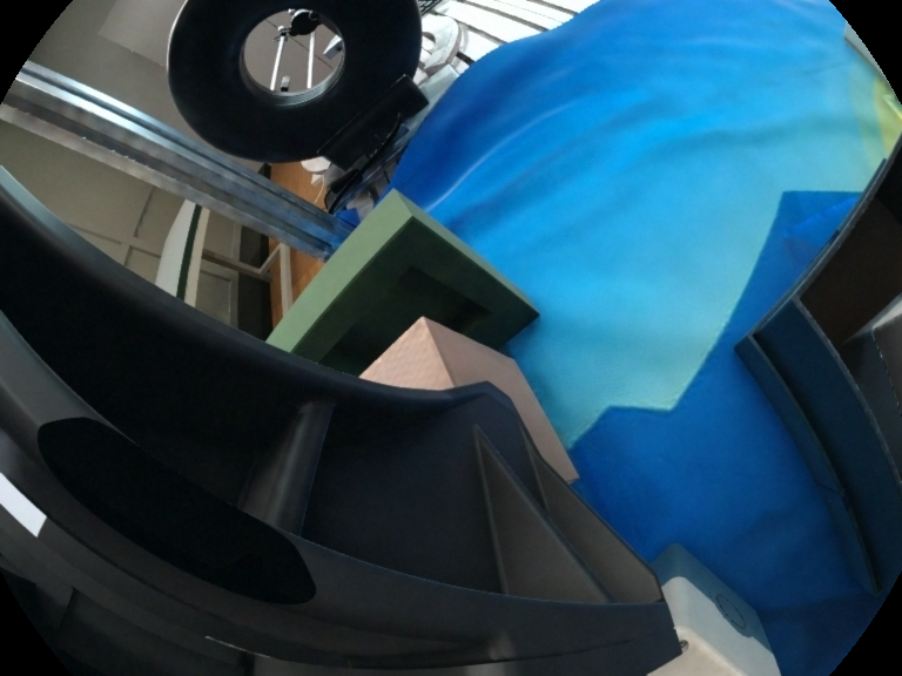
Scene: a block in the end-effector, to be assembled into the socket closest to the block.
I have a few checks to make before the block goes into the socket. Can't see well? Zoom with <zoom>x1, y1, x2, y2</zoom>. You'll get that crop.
<zoom>260, 210, 610, 560</zoom>
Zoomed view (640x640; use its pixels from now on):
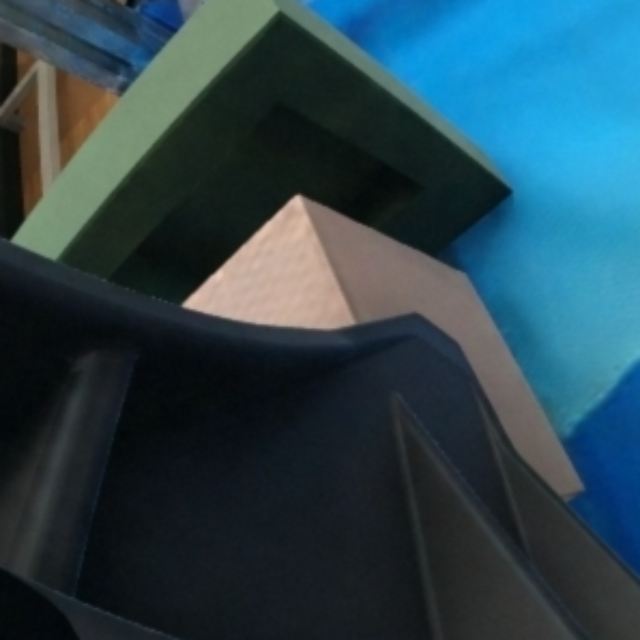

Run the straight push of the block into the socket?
Not yet. Swing the block's tail end 4 degrees right and 5 degrees to the far side, pivoting on its leading end. Move the block 3 mm right. Then guide it straight in.

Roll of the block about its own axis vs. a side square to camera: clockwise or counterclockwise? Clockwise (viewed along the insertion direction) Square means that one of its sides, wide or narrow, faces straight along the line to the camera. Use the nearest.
counterclockwise

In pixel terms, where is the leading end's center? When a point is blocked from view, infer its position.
[300, 319]

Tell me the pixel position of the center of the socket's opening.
[274, 232]

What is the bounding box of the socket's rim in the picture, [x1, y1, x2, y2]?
[101, 100, 426, 316]

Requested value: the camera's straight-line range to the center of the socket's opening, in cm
15.2 cm

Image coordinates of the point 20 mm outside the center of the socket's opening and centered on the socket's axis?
[308, 300]

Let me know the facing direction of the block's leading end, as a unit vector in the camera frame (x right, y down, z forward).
[-0.36, -0.74, 0.57]

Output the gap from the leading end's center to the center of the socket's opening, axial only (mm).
23

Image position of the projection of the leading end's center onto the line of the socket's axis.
[314, 312]

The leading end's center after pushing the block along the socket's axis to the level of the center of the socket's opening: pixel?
[262, 239]
